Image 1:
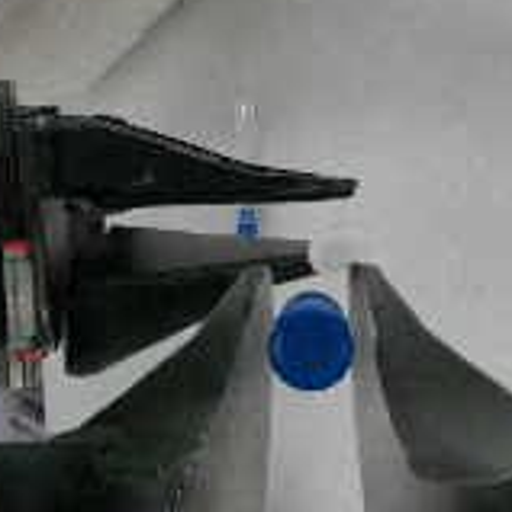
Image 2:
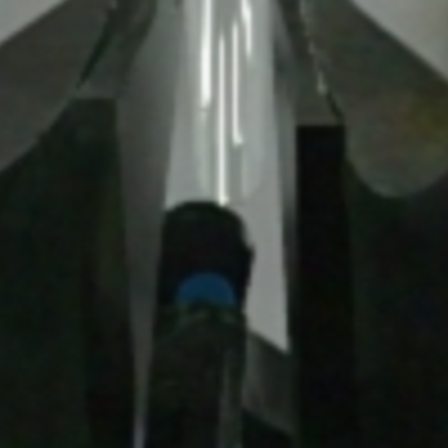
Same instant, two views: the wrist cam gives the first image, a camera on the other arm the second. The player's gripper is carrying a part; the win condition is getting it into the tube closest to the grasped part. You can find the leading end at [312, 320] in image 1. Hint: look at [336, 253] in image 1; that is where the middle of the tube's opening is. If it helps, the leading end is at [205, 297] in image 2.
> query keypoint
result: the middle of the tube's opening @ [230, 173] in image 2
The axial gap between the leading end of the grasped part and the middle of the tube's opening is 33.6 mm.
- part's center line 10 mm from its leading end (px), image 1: [311, 337]
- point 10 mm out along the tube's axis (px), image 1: [337, 262]
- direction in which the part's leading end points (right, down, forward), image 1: [0.01, -0.07, 1.00]
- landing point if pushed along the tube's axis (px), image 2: [199, 199]
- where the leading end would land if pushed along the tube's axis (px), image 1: [314, 278]
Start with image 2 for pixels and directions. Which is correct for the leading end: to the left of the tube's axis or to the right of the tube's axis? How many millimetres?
5 mm left
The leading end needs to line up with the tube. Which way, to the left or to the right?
right
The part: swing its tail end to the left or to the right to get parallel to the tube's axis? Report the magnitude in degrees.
Unclear from this view: probably between 19° left and 11° right. A closer look or another angle would help.
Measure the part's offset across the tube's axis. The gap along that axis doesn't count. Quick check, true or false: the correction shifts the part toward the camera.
False
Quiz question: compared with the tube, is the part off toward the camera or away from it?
Toward it
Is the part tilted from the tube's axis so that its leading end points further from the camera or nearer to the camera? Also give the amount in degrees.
Can't tell exactly from this view: somewhere between 13° nearer and 17° further. I'd look again from closer, or from another side.
